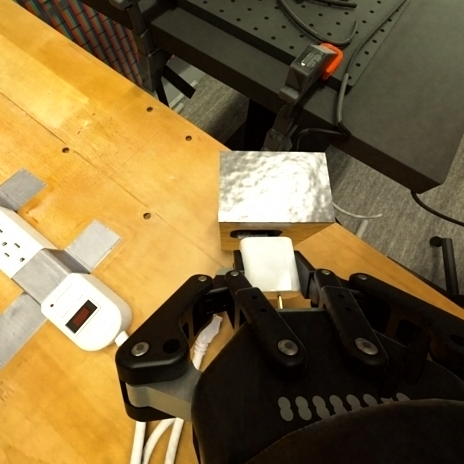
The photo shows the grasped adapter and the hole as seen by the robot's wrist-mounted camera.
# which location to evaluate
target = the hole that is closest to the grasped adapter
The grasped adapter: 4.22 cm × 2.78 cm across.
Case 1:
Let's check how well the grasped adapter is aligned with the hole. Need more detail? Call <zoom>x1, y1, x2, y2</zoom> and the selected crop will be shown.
<zoom>220, 210, 330, 320</zoom>
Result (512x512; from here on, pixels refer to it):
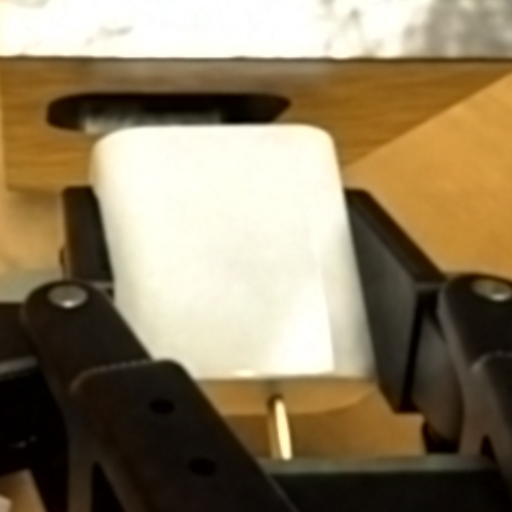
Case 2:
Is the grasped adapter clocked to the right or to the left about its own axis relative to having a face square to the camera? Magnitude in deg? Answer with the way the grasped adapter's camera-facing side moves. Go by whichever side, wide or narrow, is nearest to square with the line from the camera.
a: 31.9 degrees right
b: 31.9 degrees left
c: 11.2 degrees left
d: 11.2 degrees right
d
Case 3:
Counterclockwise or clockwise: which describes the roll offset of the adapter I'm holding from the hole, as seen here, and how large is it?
Counterclockwise, 1.8°.
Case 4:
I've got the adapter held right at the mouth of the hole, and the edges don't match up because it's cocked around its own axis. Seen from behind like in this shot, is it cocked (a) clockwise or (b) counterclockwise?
b
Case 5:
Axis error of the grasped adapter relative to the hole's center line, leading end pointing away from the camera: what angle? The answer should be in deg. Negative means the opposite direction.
13.9
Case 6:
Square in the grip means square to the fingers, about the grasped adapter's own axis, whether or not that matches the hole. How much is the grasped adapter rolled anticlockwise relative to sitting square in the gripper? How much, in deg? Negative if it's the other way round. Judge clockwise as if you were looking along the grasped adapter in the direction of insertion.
1.4
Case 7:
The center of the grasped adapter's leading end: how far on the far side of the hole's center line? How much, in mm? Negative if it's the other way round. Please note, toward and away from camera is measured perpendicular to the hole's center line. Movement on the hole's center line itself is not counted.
-0.2
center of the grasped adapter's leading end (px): x=206, y=160
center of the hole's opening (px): x=164, y=114
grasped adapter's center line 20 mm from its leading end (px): x=218, y=266
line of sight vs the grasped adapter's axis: 64.6 degrees
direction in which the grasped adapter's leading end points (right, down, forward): [-0.02, -0.87, 0.49]
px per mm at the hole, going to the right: 5.4
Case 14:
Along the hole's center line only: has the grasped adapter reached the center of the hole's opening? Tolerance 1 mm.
no
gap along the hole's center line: 9.1 mm
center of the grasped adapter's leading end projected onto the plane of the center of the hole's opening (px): x=204, y=112
